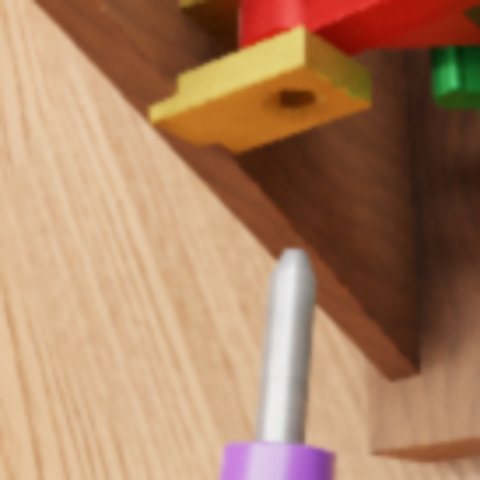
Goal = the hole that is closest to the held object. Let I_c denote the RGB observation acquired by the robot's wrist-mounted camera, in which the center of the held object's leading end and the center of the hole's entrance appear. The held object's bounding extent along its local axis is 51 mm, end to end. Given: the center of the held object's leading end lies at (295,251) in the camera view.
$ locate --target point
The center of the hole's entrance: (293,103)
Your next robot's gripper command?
Swing the held object's tail end 6° to the right, pivoting on its leading end. Move the held object 5.7 mm away from the viewer. Then guide it straight in.
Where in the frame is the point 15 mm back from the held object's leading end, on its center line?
(285,367)
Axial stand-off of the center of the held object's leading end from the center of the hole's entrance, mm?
23.7 mm
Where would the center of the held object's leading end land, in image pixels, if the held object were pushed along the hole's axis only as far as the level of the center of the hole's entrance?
(292,84)
